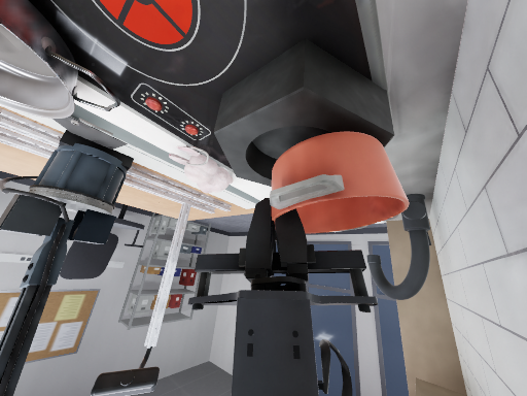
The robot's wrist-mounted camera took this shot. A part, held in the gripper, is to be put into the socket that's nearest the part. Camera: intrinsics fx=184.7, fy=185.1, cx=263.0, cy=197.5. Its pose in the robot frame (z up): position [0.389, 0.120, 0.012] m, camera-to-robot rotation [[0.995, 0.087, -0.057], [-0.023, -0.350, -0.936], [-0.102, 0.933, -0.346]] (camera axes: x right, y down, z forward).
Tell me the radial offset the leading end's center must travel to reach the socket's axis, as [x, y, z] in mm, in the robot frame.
[-20.1, -9.1, 0.0]
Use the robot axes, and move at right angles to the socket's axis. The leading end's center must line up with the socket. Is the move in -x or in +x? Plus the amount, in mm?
20 mm -x
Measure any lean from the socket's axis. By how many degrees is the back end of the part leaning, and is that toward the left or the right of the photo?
9°, toward the right.
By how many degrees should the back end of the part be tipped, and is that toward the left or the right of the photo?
9°, toward the left.
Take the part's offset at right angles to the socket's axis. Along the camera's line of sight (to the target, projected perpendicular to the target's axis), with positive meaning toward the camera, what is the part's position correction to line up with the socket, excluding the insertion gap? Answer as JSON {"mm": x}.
{"mm": -5}
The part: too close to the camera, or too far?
Too close
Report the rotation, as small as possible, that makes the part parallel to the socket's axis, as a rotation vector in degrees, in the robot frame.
[2, -9, 0]
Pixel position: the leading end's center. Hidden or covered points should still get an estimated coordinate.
(322, 165)
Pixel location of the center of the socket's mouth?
(295, 162)
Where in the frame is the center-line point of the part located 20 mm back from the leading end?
(327, 189)
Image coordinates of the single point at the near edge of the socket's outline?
(291, 126)
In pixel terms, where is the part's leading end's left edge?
(274, 172)
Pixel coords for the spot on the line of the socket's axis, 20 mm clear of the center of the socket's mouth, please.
(294, 183)
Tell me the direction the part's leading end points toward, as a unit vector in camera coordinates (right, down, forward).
[-0.05, -0.92, 0.38]
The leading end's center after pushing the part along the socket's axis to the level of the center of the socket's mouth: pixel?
(322, 157)
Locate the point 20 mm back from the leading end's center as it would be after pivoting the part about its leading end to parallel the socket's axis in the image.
(323, 189)
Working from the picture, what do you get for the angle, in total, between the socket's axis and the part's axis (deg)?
9
